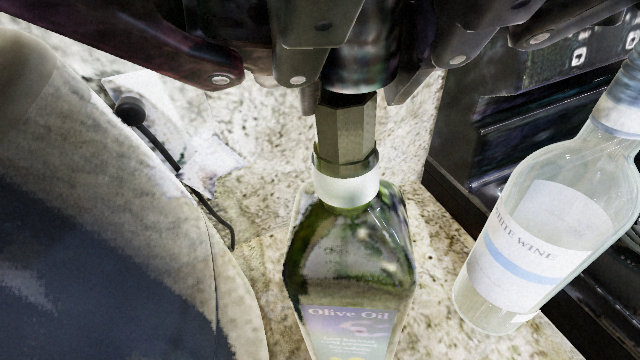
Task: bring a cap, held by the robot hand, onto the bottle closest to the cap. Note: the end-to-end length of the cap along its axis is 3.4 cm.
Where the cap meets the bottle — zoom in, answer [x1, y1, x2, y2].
[260, 0, 410, 150]
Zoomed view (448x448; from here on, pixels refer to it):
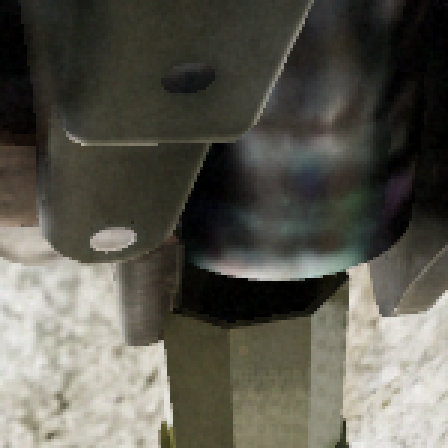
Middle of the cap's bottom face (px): (281, 209)
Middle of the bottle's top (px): (246, 272)
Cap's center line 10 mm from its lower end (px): (282, 126)
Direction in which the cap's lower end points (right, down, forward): [0.07, 0.66, 0.74]
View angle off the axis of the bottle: 61 degrees
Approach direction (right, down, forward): [0.08, 0.70, 0.71]
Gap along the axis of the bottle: 7.2 mm
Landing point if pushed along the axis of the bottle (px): (281, 264)
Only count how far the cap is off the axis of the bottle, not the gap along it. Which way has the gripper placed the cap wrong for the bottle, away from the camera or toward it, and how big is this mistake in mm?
Away from the camera, 1.8 mm.
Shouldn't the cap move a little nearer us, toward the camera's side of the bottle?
Yes
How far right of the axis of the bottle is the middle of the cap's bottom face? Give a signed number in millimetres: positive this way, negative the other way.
4.3
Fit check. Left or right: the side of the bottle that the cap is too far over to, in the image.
Right
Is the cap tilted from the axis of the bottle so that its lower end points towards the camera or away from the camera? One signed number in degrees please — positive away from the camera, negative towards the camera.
3
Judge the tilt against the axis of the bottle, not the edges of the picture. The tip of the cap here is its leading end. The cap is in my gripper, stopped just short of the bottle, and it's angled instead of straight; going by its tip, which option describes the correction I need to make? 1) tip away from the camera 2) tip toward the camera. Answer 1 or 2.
2
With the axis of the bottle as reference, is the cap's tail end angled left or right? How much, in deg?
1 degree right
